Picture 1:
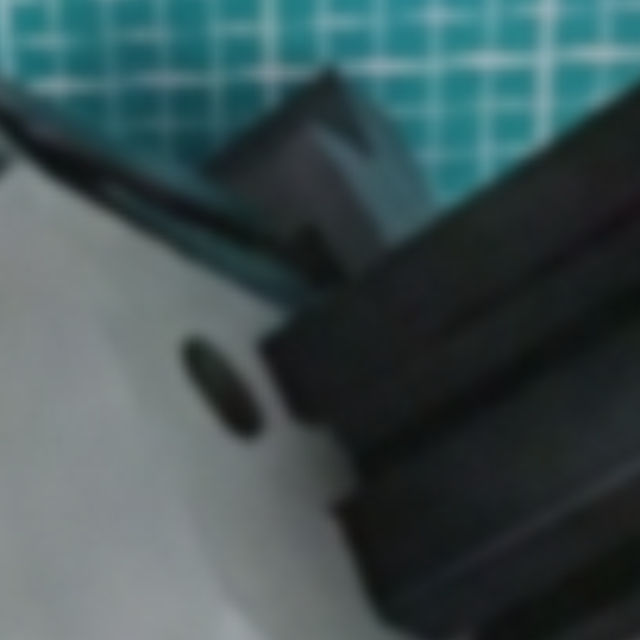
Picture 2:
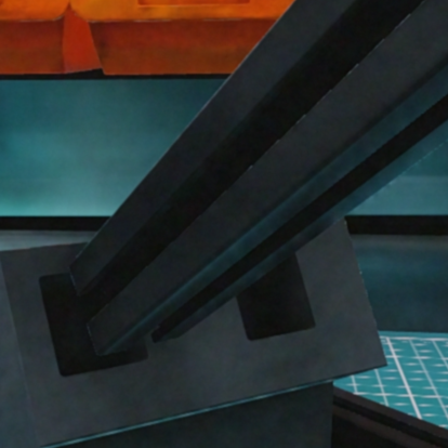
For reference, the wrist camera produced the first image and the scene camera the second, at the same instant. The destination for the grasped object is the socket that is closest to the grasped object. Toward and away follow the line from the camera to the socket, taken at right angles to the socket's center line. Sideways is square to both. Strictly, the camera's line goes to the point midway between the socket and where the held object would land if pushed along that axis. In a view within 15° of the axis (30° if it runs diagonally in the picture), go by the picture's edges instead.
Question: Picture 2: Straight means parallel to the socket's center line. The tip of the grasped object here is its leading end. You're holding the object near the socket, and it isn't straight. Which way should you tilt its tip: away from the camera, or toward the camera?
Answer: toward
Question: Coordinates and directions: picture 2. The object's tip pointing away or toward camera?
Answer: away
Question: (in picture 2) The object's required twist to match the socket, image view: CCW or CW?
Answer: CW
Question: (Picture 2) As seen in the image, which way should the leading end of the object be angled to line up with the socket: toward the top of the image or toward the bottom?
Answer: top
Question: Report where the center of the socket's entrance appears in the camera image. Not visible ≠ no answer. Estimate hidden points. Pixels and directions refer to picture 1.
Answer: (292, 322)
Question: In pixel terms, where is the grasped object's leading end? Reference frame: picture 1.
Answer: (239, 299)
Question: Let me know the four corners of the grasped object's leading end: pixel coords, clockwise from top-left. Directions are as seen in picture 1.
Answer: (153, 280), (255, 203), (334, 320), (223, 400)
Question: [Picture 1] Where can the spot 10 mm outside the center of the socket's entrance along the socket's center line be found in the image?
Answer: (257, 307)
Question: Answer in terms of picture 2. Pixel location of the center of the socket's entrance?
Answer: (94, 319)
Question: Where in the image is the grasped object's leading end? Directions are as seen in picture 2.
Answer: (125, 300)
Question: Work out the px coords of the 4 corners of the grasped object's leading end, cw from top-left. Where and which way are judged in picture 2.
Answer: (67, 264), (152, 249), (182, 336), (97, 356)
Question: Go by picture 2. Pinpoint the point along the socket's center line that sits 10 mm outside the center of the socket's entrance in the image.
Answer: (115, 307)
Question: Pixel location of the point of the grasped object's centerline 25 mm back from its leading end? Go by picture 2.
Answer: (177, 253)
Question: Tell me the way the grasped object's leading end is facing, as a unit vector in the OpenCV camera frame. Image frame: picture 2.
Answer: [-0.40, 0.38, 0.84]
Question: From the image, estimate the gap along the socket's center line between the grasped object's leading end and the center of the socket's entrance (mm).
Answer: 15.1 mm
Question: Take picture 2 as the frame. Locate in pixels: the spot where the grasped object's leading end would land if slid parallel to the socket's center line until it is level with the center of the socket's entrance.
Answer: (94, 318)
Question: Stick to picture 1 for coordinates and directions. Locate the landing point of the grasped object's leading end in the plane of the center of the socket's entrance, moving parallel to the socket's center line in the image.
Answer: (293, 323)
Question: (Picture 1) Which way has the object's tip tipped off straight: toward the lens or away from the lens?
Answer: Away from the lens, by 7°.
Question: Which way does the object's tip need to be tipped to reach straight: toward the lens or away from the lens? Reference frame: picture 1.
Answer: Toward the lens, by 7°.
